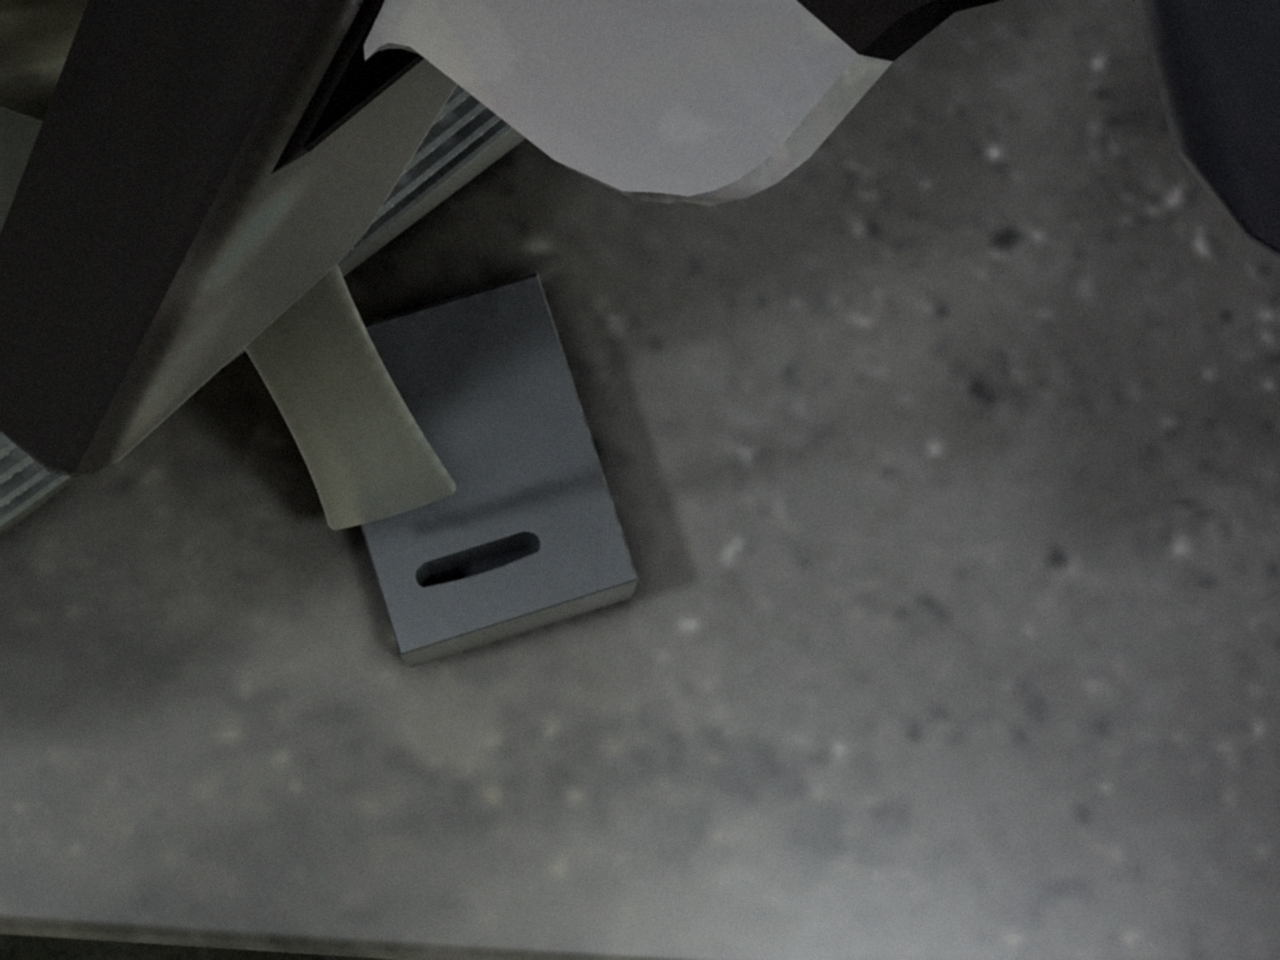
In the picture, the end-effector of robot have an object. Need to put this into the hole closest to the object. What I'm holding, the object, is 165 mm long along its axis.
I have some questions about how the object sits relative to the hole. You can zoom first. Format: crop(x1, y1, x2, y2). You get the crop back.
crop(200, 350, 710, 860)
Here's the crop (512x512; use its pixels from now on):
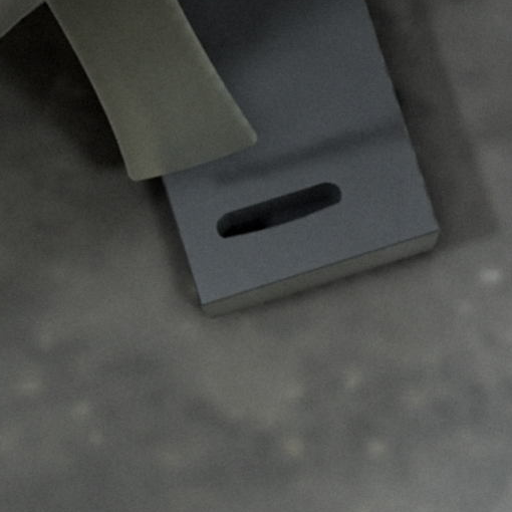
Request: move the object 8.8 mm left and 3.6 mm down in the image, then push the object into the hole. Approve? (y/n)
No. That move goes the wrong way. Shift the object 8.8 mm right and 3.6 mm down in the image. Then push it straight in.
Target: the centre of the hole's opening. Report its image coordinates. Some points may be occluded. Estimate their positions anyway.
(279, 210)
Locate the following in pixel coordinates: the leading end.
(193, 157)
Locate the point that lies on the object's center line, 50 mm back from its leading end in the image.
(143, 70)
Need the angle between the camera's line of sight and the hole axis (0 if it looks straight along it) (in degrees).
8 deg
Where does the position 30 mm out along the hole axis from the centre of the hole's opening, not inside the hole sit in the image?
(269, 169)
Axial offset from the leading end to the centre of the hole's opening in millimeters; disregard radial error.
Unclear from nearly end-on: roughly 2 to 25 mm. A look from the side would help.
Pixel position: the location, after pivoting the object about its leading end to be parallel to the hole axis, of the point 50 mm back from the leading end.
(146, 55)
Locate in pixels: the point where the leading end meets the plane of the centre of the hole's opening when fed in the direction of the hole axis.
(204, 180)
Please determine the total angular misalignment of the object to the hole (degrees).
2 deg
